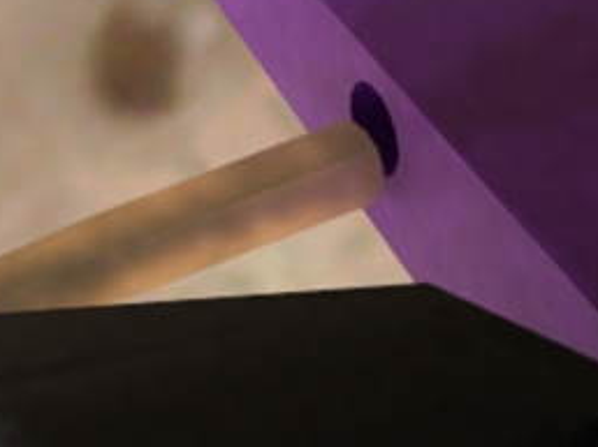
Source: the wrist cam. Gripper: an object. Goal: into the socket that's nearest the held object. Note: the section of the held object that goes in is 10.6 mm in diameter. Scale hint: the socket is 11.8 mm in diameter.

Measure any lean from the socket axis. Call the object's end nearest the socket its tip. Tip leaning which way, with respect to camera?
Away from the camera.

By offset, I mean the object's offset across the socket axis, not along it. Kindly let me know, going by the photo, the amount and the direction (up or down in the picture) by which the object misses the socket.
Down, 2.9 mm

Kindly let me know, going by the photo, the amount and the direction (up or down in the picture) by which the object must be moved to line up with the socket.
Up, 2.9 mm

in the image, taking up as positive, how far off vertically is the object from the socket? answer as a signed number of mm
-2.9 mm
